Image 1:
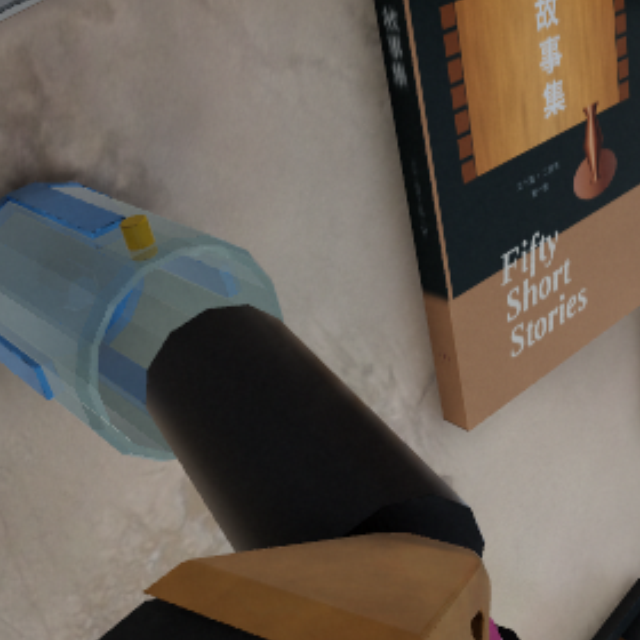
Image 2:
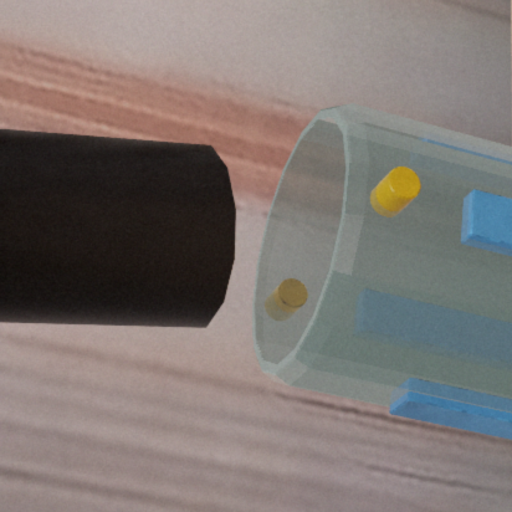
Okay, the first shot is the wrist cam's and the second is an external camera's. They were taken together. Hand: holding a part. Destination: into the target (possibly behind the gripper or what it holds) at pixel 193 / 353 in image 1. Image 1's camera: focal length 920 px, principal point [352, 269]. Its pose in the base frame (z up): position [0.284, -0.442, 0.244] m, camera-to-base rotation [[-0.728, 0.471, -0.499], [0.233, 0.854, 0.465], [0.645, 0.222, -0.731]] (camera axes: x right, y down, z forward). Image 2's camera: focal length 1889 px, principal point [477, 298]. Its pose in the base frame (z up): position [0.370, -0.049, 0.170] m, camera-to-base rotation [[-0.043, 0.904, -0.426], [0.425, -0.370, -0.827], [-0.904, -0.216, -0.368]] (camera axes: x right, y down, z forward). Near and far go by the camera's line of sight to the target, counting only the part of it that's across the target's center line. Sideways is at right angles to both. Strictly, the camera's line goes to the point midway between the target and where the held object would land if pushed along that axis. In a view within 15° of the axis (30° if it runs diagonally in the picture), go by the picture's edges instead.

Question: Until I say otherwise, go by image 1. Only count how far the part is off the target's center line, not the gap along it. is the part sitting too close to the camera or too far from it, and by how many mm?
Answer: too close to the camera, 3 mm

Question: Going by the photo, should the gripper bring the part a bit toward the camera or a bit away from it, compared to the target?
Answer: A bit away from the camera, 3 mm.

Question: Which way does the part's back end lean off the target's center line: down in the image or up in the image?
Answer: Down

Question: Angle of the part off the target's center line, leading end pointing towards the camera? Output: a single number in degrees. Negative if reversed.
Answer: -4.2
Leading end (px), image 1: [222, 376]
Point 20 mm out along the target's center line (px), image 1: [243, 382]
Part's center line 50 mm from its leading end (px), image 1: [336, 519]
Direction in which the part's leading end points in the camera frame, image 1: [-0.48, -0.37, 0.80]
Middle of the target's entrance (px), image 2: [298, 240]
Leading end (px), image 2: [201, 237]
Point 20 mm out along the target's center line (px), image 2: [191, 214]
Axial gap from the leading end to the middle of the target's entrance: 17 mm
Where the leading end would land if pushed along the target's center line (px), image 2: [292, 259]
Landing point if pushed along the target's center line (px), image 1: [179, 352]
